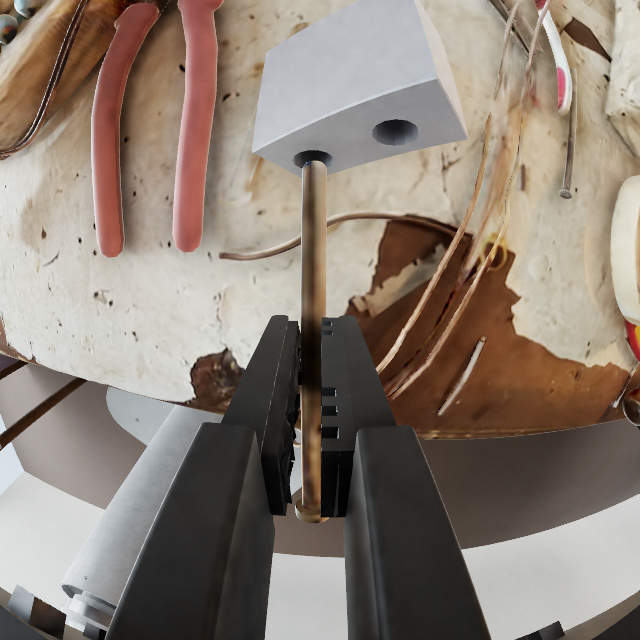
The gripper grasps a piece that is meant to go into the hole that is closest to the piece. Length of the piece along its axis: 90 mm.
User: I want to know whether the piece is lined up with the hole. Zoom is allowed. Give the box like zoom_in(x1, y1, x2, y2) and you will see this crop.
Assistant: zoom_in(220, 40, 470, 290)
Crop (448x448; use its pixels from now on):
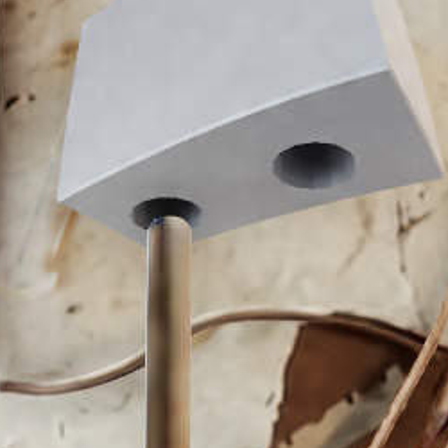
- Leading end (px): x=169, y=222
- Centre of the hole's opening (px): x=167, y=216
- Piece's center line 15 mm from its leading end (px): x=168, y=329
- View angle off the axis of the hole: 59 deg
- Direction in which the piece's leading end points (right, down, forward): [0.01, -1.00, -0.06]
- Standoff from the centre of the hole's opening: 5 mm
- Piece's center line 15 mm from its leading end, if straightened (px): x=167, y=325
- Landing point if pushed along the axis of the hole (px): x=170, y=189
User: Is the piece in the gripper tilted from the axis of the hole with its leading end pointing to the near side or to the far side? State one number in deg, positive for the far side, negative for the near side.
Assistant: -5
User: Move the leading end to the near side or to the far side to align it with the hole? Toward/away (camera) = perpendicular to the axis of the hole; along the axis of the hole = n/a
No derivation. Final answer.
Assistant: Far side
